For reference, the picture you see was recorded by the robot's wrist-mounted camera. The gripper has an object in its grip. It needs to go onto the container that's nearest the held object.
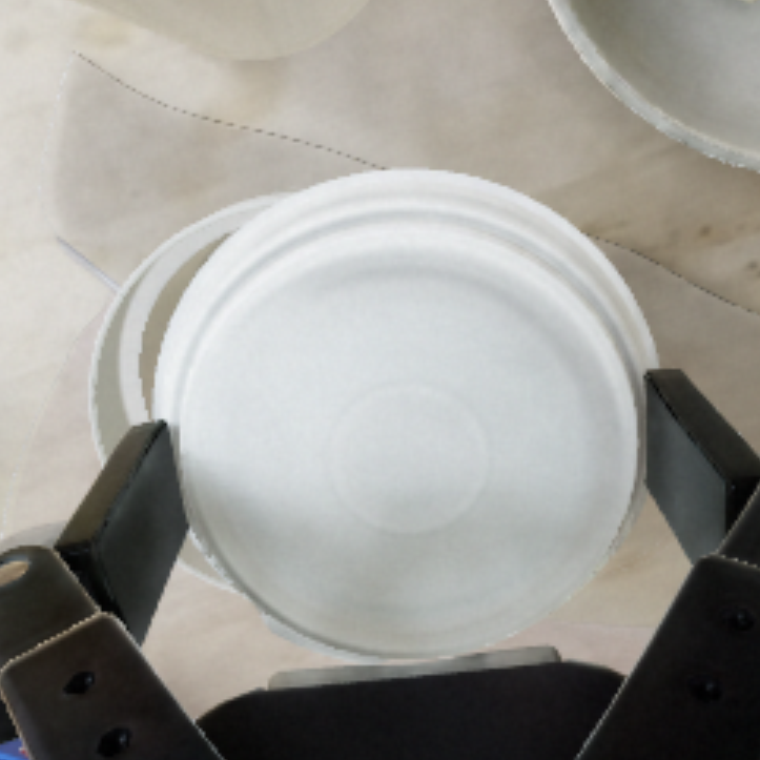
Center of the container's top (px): (312, 420)
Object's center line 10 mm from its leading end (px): (405, 457)
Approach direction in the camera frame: [-0.11, -0.34, 0.93]
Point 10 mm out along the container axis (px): (311, 440)
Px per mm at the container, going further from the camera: 4.3
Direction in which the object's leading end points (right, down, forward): [0.00, -0.26, 0.97]
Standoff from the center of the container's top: 19 mm
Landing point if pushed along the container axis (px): (396, 401)

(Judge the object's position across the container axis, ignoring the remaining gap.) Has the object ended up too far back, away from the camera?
No

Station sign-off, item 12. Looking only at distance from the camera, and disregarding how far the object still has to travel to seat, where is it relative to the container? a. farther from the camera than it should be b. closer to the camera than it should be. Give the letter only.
b

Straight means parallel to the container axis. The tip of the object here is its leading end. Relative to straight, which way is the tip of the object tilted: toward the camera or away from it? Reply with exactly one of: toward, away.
away

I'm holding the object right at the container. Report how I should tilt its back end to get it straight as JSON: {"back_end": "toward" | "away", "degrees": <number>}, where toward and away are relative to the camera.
{"back_end": "away", "degrees": 6}

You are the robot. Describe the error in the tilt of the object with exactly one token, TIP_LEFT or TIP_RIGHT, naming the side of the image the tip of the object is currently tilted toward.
TIP_RIGHT
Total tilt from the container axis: 8°
